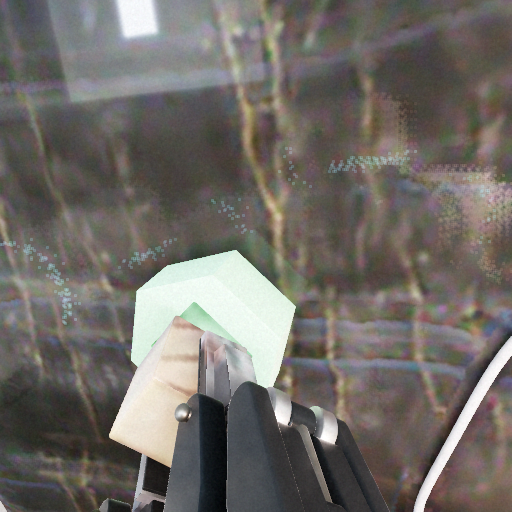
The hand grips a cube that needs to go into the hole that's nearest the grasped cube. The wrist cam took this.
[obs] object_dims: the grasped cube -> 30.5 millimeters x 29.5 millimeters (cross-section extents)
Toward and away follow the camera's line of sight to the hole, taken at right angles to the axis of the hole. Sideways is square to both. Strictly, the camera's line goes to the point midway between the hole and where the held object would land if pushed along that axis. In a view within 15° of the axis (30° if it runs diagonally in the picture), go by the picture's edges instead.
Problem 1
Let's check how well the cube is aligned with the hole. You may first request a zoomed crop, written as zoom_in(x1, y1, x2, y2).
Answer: zoom_in(50, 170, 350, 470)
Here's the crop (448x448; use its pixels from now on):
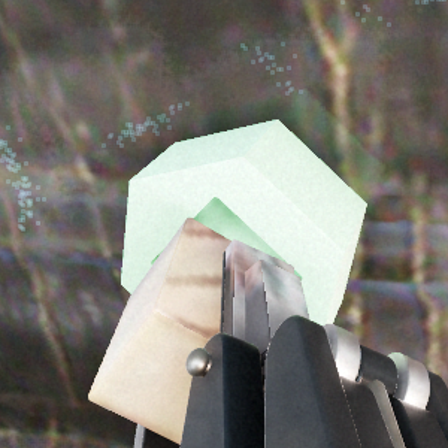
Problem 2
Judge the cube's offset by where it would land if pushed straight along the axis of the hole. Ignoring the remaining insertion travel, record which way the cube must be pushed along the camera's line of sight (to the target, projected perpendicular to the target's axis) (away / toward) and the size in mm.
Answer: Away, 9.5 mm
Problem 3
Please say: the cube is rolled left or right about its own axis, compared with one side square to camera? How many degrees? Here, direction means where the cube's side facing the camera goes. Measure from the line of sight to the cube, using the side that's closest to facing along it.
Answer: Right, 19°
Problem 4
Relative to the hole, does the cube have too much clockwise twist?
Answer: No.
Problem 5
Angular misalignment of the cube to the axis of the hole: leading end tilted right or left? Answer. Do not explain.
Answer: Left
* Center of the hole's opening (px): [224, 270]
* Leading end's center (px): [209, 284]
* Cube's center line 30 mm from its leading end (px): [184, 374]
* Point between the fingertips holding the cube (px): [219, 313]
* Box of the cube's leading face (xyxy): [129, 214, 291, 348]
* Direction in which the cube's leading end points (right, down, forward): [0.05, -0.44, 0.90]
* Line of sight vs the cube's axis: 40°
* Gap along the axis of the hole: 18.6 mm
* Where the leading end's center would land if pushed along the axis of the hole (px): [237, 246]
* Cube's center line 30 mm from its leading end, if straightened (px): [151, 363]
